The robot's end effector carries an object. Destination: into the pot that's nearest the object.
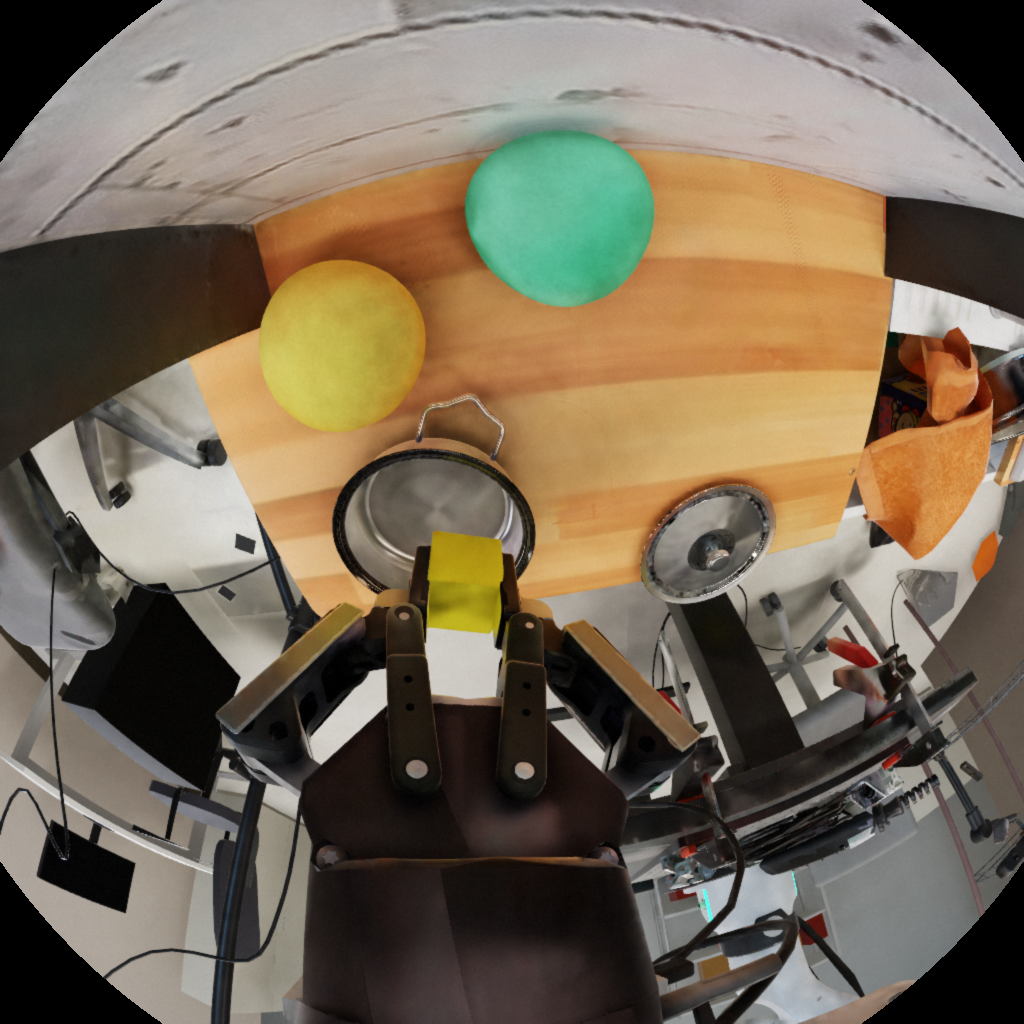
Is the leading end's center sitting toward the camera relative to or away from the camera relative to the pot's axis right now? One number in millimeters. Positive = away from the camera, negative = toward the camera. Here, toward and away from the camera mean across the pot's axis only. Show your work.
Leading end at [462, 559], pot at [432, 542]
Gap along the axis ≈ 18.8 mm
Pushed straight in, it lands at [463, 532]
Its miss has a component of 12.1 px toward the camera
Scale that way ≈ 1.62 px/mm
Offset = 12.1 / 1.62 = 7.5 mm
=> -7.5
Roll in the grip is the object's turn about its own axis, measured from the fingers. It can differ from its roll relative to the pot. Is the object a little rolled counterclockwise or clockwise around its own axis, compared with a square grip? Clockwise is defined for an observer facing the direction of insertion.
Clockwise
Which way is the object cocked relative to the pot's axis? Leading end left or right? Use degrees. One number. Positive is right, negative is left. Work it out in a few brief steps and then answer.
Leading end at [462, 559]
20 mm back along its center line: [461, 592]
If it were straight, that would be at [461, 591]
The difference has a component of 0.2 px right
At about 2.46 px/mm, that's 0.2 / 2.46 = 0.1 mm
Its back end leans asin(0.1 / 20) = 0° that way
=> 0
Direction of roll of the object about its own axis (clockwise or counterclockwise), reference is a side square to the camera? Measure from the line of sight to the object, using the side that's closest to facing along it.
Clockwise
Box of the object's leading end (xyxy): [426, 529, 501, 585]
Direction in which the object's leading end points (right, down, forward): [-0.07, -0.59, 0.80]
